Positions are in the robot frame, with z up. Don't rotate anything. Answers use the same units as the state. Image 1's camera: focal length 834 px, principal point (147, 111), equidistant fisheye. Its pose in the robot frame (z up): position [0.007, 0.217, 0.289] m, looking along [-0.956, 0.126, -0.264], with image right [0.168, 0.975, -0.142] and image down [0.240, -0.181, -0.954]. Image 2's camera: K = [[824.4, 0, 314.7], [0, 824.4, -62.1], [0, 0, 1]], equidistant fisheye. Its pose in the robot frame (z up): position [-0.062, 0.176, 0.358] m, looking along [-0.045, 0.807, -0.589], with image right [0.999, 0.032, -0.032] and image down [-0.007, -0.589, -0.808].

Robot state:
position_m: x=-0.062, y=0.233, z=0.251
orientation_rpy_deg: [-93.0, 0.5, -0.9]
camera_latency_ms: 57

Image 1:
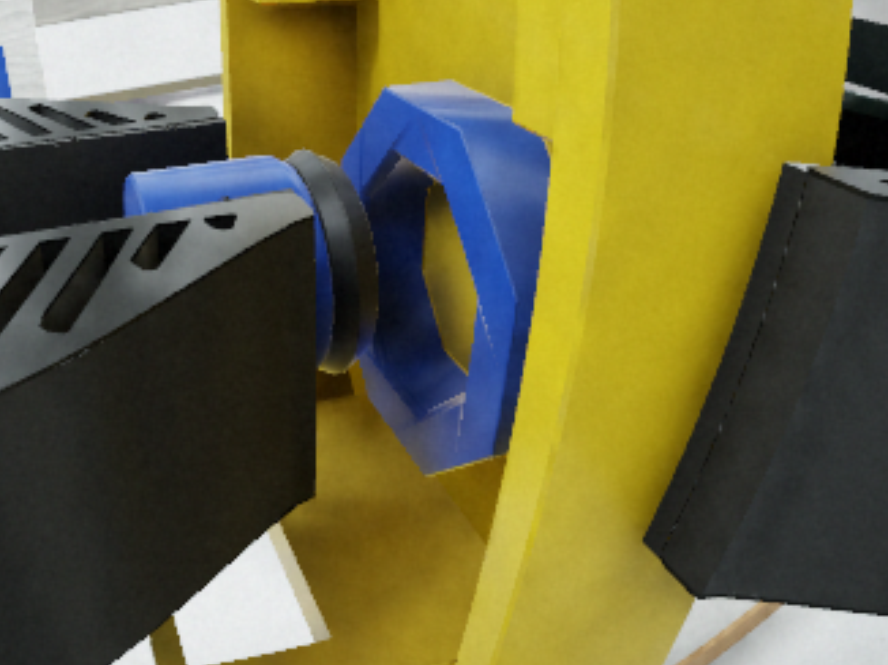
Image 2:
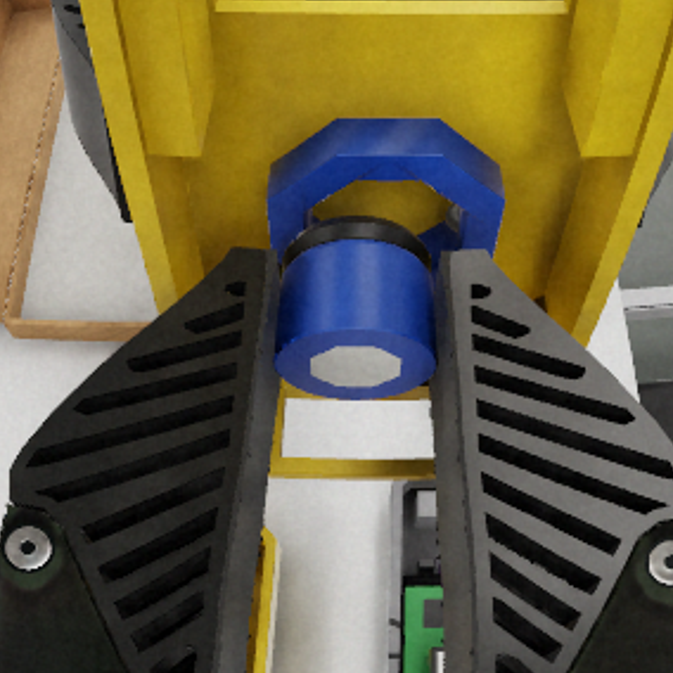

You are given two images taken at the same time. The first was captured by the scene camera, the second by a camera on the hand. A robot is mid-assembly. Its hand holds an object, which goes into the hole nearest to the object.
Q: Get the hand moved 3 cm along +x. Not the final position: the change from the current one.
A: x=0.030, y=0.000, z=0.000
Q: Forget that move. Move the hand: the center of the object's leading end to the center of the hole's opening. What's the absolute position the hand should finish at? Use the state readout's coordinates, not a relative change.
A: x=-0.058, y=0.238, z=0.248
